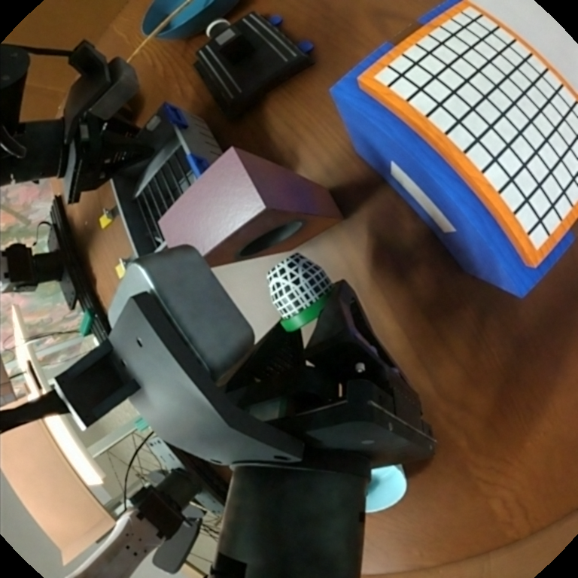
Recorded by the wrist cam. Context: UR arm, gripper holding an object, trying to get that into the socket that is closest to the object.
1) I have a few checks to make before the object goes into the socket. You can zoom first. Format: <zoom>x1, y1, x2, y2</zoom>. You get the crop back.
<zoom>190, 210, 340, 360</zoom>
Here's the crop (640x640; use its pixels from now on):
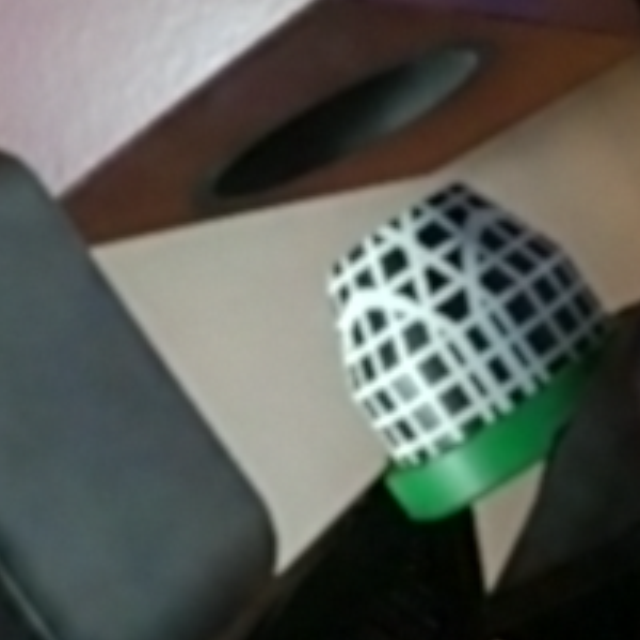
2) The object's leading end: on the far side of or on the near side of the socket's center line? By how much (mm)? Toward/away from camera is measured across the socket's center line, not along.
Can't tell exactly from this view: probably between 5 mm to the near side and 6 mm to the far side. A closer look or another angle would help.
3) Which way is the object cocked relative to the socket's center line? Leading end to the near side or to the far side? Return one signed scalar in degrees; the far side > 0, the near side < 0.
-1.7
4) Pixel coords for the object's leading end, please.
(393, 227)
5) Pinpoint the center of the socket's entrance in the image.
(345, 127)
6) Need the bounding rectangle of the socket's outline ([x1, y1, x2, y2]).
[211, 50, 476, 198]
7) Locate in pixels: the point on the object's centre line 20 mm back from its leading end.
(469, 337)
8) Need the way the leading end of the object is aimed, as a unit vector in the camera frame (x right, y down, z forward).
[-0.57, -0.82, -0.02]
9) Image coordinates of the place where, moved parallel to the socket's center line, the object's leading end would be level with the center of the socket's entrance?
(343, 131)
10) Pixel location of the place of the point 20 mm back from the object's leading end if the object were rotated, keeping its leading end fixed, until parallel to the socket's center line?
(454, 346)
